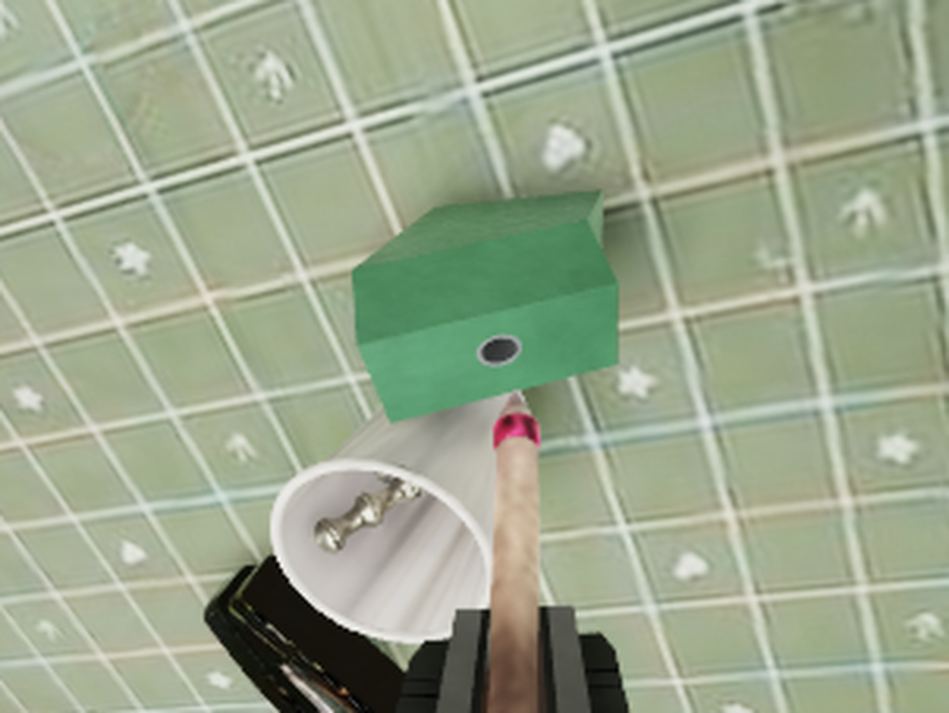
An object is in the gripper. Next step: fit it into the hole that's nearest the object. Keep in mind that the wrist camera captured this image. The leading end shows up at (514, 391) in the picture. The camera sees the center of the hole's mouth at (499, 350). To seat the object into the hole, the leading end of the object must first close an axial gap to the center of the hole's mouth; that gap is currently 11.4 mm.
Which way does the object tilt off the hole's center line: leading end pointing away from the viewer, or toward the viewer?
Away
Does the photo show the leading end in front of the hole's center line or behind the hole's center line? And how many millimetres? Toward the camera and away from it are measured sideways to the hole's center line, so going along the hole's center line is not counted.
5.0 mm behind
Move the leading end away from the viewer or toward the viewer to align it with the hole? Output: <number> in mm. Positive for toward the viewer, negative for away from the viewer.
+5.0
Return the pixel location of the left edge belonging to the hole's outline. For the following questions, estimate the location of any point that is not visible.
(481, 355)
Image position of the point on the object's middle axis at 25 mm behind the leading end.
(514, 469)
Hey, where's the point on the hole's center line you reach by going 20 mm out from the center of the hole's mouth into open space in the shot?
(514, 406)
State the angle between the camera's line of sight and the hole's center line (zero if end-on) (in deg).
49
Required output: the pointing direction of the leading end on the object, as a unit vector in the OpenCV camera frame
[-0.09, -0.66, 0.74]
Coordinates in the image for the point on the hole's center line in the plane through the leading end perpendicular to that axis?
(507, 381)
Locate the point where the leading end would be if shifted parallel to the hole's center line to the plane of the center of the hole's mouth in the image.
(506, 360)
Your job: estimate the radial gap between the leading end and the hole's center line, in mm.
5.2
